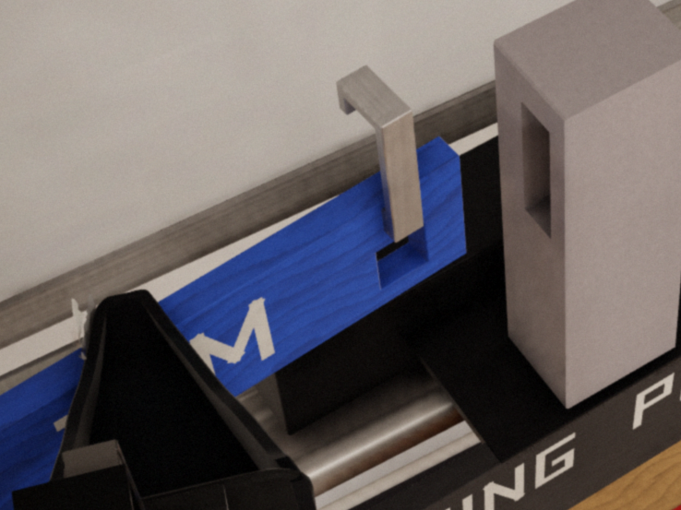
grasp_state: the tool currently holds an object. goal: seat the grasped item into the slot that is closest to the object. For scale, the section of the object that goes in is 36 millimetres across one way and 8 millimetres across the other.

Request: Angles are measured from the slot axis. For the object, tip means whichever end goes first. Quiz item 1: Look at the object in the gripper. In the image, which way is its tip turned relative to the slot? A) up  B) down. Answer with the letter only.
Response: A
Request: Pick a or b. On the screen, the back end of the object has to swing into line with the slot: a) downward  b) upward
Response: b
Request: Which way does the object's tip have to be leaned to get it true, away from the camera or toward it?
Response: Toward
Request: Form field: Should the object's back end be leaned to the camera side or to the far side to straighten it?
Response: The back end should be leaned 3° to the far side.
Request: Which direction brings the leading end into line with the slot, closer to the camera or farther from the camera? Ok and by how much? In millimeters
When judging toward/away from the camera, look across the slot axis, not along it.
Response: 4.6 mm closer
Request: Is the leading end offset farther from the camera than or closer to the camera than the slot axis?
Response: farther
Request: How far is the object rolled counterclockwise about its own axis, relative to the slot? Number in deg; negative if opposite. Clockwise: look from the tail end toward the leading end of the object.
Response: 0
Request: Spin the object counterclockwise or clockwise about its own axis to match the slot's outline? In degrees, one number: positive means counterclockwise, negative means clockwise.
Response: 0
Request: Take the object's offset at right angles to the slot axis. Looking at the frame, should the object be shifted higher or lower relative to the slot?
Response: Lower
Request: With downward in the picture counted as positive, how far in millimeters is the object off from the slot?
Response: -4.1 mm
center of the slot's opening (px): [536, 172]
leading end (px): [453, 195]
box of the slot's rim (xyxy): [520, 100, 551, 239]
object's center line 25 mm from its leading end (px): [366, 249]
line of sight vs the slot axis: 70°
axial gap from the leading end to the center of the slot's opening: 19.3 mm
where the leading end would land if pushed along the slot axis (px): [522, 159]
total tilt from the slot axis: 5°
